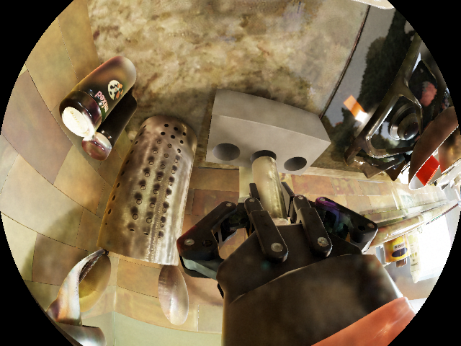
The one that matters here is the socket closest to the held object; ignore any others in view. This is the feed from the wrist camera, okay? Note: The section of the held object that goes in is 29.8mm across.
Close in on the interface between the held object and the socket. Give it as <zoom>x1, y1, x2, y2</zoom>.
<zoom>200, 120, 330, 250</zoom>
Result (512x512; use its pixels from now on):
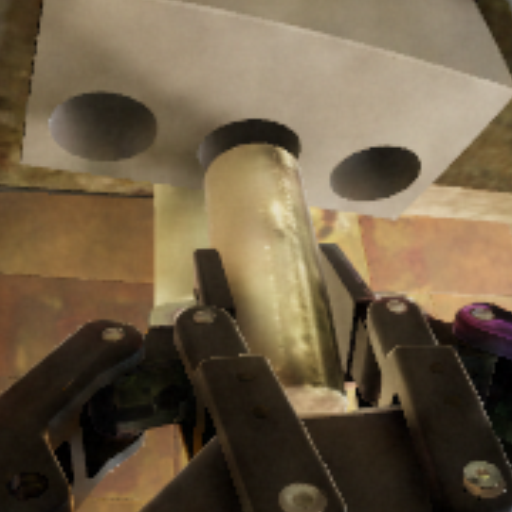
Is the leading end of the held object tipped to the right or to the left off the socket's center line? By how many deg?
left, 2.5°
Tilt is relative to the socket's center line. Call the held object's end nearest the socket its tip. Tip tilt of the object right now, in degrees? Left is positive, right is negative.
+2.5°
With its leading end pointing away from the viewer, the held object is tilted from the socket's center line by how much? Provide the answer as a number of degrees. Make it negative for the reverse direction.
10.4
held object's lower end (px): (252, 178)
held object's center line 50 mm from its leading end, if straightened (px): (265, 331)
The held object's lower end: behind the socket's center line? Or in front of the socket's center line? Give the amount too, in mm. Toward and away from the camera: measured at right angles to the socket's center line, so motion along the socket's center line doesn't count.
behind, 4 mm
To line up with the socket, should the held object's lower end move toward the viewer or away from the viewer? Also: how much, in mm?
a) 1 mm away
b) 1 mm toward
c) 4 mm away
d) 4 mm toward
d
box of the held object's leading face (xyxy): [204, 141, 299, 212]
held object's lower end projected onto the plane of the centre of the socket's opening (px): (250, 160)
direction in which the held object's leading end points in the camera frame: [0.03, -0.72, 0.69]
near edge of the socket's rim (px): (246, 119)
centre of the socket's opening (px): (249, 152)
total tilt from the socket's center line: 10.7°
